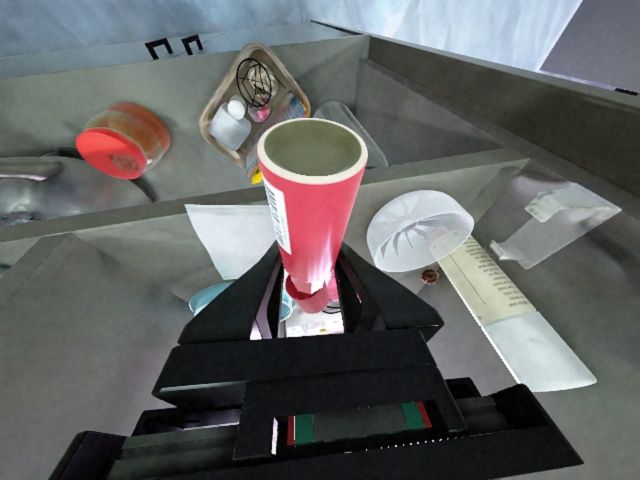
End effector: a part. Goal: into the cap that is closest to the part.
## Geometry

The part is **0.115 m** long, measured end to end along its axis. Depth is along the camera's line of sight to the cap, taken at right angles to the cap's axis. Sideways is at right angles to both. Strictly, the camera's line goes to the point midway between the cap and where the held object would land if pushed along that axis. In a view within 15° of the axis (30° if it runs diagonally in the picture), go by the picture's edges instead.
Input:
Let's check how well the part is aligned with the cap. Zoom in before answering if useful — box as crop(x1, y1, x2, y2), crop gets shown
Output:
crop(200, 160, 350, 310)
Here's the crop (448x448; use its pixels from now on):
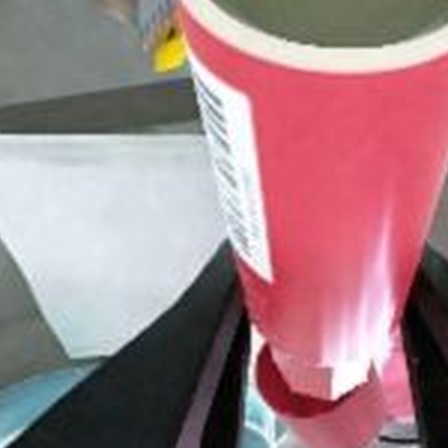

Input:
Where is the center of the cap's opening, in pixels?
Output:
(310, 360)

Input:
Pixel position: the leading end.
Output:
(324, 350)

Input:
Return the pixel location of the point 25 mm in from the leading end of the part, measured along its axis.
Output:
(325, 312)

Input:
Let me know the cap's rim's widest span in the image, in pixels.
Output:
113 px

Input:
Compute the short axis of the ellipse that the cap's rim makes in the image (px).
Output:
95 px

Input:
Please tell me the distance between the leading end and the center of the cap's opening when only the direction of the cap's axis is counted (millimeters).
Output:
5.4 mm

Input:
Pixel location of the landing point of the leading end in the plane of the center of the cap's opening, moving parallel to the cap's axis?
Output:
(328, 359)

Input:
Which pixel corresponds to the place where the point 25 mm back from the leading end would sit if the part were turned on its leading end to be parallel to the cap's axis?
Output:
(297, 301)

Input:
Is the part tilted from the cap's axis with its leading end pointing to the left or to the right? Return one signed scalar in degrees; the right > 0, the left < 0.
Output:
-10

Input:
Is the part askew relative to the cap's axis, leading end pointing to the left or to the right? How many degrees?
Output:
Left, 10°

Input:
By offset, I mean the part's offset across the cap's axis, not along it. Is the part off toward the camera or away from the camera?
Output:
toward the camera

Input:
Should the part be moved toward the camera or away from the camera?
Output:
away from the camera

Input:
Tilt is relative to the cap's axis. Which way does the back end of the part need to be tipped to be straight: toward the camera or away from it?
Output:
The back end needs to be tipped away from the camera.

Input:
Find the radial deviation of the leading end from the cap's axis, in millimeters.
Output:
5.5 mm
